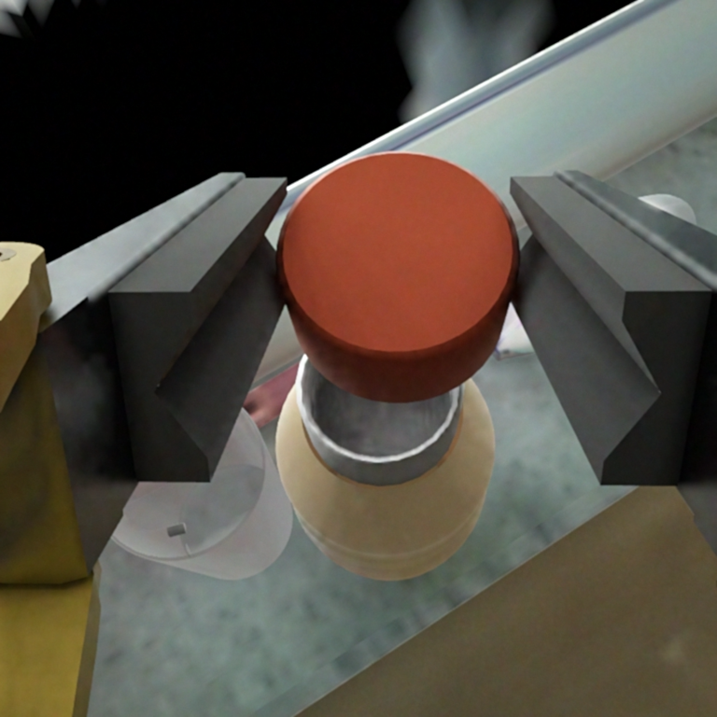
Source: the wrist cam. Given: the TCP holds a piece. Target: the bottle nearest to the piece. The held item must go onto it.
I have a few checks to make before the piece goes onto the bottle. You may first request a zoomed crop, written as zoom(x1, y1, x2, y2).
zoom(200, 180, 560, 540)
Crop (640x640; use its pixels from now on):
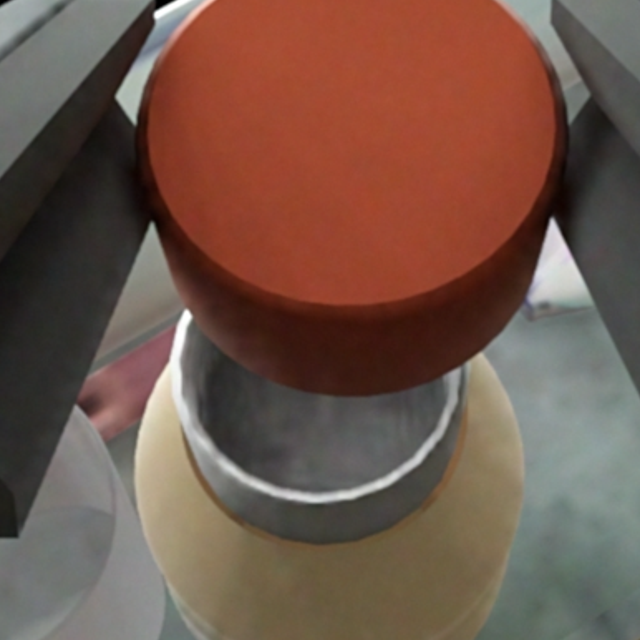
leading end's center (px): [351, 216]
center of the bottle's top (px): [319, 362]
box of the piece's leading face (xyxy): [164, 56, 543, 395]
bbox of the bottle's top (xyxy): [170, 228, 469, 509]
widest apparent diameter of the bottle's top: 300 px
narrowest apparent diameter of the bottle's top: 280 px
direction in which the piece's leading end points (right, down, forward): [0.06, 0.38, 0.92]
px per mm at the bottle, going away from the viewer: 7.8
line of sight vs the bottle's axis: 21 degrees
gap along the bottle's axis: 2.34 cm
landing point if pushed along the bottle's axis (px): [351, 304]
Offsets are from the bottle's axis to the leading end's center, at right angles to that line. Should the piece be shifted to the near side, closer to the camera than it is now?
Yes
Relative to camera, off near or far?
Far
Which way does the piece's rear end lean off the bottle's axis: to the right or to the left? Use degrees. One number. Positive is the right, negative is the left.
-1
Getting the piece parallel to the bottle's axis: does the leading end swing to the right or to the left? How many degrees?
left, 1 degree
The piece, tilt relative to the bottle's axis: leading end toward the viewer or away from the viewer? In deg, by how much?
0 degrees
